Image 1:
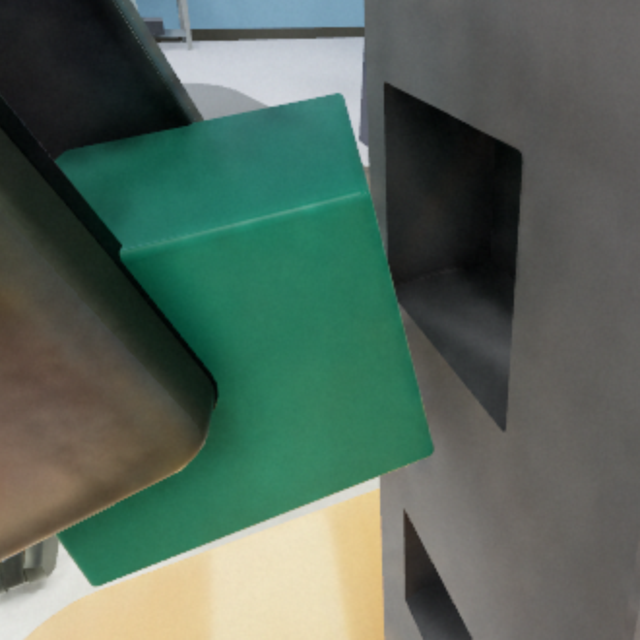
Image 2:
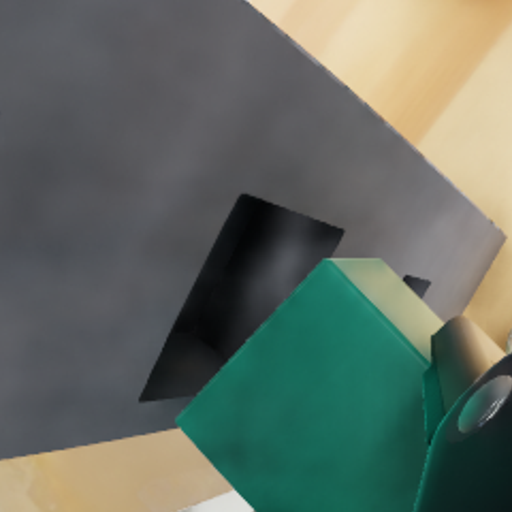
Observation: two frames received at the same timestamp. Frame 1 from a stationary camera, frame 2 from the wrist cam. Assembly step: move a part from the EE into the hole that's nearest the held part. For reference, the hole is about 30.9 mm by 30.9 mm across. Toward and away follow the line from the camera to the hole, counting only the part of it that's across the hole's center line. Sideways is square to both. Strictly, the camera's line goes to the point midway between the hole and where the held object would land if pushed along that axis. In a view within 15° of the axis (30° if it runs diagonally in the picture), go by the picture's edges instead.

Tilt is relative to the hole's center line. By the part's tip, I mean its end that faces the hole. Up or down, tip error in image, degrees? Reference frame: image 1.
Up 2°
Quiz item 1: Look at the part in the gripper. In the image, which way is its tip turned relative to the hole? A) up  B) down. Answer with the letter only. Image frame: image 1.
A
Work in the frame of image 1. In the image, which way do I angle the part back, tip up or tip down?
Tip down
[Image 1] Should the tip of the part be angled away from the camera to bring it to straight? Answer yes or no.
yes
